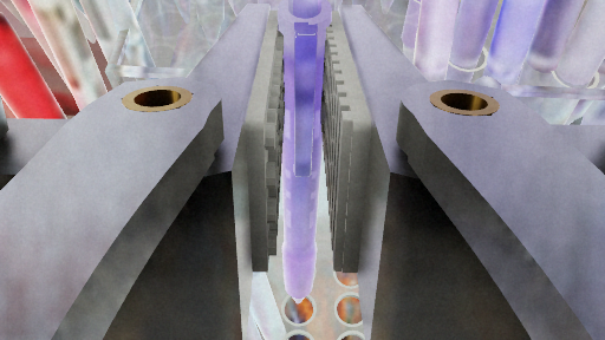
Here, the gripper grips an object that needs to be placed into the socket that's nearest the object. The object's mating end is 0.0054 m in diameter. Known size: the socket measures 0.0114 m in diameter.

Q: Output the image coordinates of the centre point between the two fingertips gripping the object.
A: (303, 66)
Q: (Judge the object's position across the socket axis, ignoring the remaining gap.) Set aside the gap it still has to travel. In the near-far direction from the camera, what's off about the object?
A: It's too far from the camera.
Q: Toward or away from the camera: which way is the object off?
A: Away from the camera
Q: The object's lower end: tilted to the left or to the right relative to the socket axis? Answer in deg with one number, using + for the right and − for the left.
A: -0.1
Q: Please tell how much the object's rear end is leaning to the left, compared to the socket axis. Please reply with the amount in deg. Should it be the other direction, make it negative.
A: -0.1
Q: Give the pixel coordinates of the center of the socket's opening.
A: (298, 308)
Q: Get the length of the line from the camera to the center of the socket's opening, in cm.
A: 20.2 cm
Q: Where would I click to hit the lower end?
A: (298, 302)
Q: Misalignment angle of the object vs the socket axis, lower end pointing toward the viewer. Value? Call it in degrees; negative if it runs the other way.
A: 6.5
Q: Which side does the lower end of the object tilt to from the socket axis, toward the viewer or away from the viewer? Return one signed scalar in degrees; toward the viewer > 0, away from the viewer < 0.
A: 6.5
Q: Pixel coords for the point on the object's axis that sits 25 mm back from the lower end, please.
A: (299, 274)
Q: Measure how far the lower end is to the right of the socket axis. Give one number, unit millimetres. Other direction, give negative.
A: 0
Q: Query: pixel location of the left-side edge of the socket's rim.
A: (284, 308)
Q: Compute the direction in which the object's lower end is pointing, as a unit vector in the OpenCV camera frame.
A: [-0.02, 0.61, 0.79]
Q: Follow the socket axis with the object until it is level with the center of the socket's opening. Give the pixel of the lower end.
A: (298, 302)
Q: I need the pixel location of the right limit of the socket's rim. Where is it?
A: (313, 308)
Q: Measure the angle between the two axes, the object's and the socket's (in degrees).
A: 6.5
